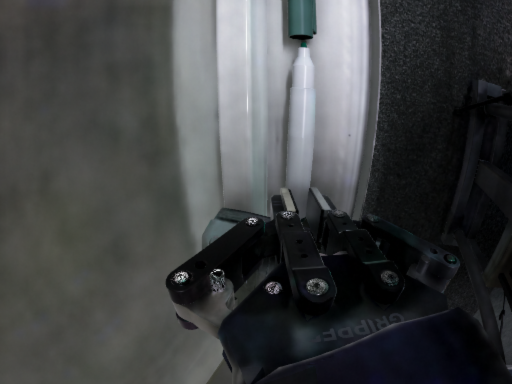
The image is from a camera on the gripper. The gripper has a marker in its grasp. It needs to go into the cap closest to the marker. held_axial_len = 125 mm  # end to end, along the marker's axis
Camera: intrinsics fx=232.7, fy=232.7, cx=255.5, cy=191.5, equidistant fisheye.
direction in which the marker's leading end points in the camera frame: [0.00, -0.91, -0.41]
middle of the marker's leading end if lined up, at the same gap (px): (300, 42)
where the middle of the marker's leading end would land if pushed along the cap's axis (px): (303, 37)
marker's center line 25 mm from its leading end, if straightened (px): (303, 80)
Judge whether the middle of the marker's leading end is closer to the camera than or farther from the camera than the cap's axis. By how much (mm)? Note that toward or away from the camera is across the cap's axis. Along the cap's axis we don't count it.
Hard to tell from this view: somewhere between 10.0 mm closer and 3.0 mm farther. A closer look or another angle would help.
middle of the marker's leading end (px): (303, 42)
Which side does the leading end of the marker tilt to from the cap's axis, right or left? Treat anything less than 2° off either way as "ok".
ok
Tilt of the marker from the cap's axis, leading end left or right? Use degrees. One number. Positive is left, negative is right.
-1
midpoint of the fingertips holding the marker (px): (296, 200)
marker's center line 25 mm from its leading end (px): (303, 80)
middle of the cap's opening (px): (300, 37)
